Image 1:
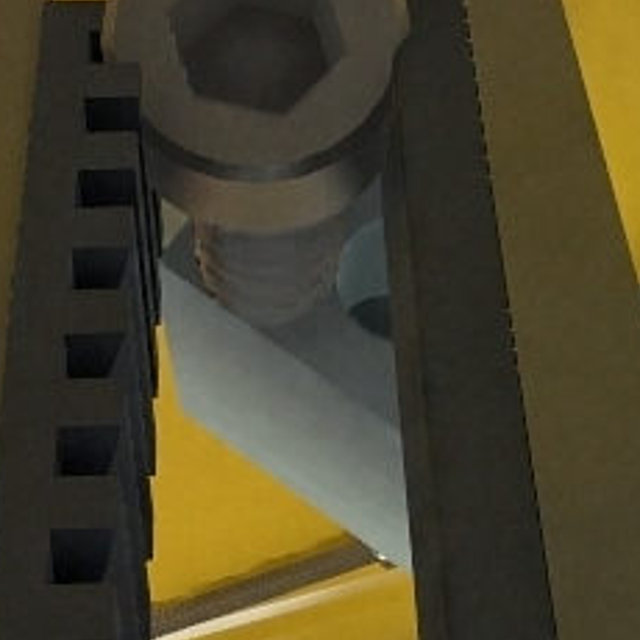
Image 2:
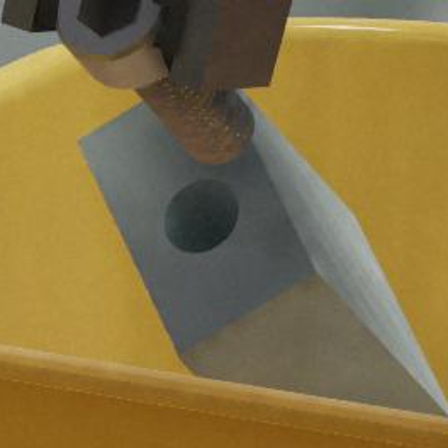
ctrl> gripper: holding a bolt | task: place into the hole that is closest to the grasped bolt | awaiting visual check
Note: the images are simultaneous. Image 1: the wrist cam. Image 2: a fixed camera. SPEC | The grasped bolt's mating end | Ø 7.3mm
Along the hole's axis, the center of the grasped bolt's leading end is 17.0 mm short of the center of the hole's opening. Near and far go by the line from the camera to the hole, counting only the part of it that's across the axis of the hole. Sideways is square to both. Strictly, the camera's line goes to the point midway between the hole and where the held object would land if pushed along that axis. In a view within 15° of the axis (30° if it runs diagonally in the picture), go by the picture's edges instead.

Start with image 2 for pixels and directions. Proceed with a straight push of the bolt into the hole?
Not yet. Move the bolt 7.0 mm left and 5.9 mm away from the camera. Then slide it straight in.
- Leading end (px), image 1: (269, 258)
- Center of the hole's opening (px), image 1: (402, 277)
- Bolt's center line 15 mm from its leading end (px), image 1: (263, 158)
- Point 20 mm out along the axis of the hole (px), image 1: (427, 161)
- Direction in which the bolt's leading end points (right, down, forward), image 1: [-0.03, 0.27, 0.96]
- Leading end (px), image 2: (221, 132)
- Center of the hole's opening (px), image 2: (201, 216)
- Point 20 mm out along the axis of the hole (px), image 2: (123, 132)
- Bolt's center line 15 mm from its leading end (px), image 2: (164, 66)
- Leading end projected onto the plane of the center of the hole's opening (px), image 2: (286, 204)
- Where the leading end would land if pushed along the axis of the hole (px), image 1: (269, 345)

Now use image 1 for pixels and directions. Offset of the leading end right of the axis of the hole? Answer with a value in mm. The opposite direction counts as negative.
-7.6
